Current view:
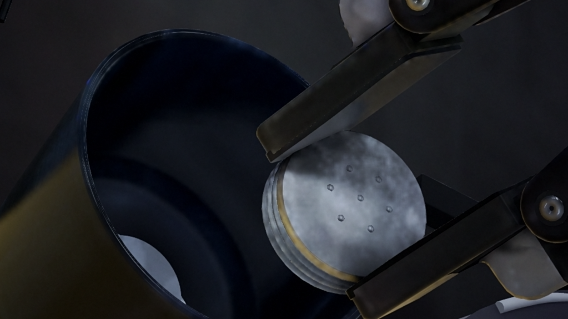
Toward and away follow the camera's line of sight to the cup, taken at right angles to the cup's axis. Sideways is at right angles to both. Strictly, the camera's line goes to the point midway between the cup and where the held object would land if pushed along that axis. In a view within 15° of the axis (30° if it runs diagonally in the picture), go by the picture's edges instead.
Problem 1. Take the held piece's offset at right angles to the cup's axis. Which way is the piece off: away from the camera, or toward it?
toward
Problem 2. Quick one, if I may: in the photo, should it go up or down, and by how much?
Up, 18.8 mm
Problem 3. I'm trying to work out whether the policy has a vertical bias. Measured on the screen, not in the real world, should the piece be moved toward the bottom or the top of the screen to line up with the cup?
Top
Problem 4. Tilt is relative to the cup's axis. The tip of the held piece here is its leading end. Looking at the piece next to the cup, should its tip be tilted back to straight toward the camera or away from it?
Its tip should be tilted back toward the camera.
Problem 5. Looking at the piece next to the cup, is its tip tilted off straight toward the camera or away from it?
Its tip is tilted off away from the camera.
